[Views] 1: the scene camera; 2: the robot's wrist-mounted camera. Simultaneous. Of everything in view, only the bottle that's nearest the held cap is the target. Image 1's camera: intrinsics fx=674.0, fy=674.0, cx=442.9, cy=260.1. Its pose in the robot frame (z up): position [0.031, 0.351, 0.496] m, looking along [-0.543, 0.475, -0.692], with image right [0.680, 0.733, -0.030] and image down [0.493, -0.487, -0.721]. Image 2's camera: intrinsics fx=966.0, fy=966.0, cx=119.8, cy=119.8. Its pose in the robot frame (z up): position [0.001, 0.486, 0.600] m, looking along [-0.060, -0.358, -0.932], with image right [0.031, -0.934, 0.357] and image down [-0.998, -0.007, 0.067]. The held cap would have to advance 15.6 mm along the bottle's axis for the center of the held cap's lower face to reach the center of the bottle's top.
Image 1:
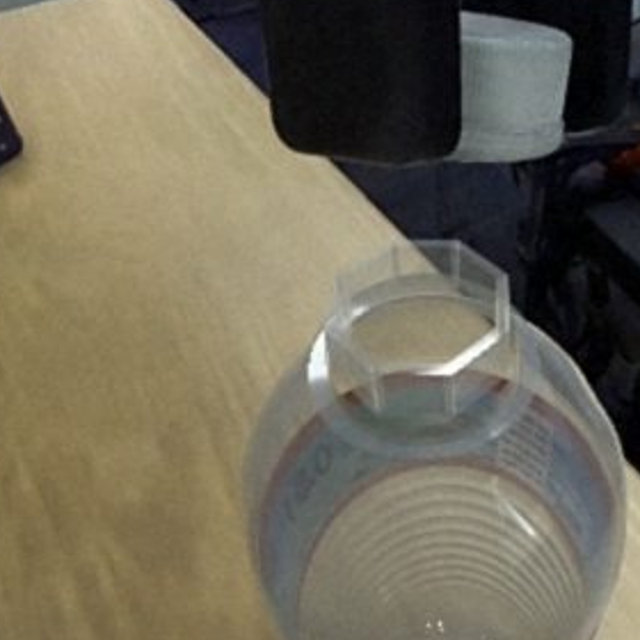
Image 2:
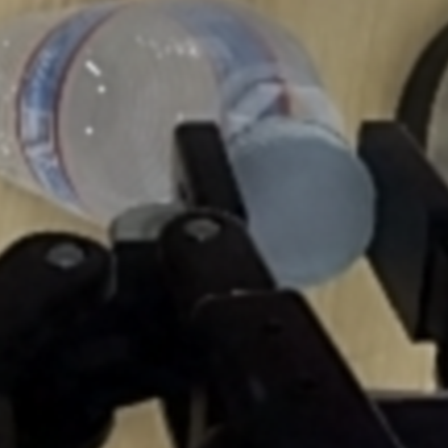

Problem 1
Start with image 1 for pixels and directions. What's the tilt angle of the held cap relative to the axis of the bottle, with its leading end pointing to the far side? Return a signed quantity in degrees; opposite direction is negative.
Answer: -18.9

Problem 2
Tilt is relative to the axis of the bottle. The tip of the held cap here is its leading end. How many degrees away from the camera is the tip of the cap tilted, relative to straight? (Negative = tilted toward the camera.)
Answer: -18.9°

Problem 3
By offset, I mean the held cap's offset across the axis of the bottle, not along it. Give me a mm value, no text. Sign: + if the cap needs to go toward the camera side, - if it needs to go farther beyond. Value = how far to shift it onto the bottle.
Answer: 14

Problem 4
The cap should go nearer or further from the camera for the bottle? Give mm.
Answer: Nearer, 14 mm.

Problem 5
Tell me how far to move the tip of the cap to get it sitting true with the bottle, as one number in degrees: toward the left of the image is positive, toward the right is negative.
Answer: -9.0°

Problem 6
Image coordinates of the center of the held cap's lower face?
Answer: [440, 126]

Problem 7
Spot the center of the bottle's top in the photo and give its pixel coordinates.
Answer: [418, 300]

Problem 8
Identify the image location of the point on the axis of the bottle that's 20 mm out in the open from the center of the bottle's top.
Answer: [407, 166]

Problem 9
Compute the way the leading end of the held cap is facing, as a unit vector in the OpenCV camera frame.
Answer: [-0.11, 0.90, 0.41]

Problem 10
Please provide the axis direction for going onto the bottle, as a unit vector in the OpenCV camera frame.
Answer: [0.03, 0.72, 0.69]

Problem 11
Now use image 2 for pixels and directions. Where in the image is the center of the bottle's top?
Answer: [296, 141]

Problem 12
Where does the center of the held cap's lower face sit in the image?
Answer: [282, 193]

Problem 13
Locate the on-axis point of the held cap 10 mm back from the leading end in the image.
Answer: [294, 210]

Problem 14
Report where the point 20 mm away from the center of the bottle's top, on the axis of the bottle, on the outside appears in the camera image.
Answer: [355, 151]

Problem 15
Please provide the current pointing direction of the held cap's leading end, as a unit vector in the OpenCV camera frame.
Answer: [-0.03, -0.21, 0.98]

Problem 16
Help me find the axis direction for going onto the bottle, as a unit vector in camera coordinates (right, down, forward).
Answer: [-0.36, -0.07, 0.93]

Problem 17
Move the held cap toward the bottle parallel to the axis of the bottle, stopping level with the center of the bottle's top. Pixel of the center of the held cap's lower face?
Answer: [241, 182]

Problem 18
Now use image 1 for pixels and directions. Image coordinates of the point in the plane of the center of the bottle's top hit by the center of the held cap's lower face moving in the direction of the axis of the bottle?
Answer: [444, 224]

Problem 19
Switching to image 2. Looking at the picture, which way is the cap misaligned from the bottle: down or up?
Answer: Down

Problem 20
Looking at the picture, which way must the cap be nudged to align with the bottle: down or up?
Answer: Up
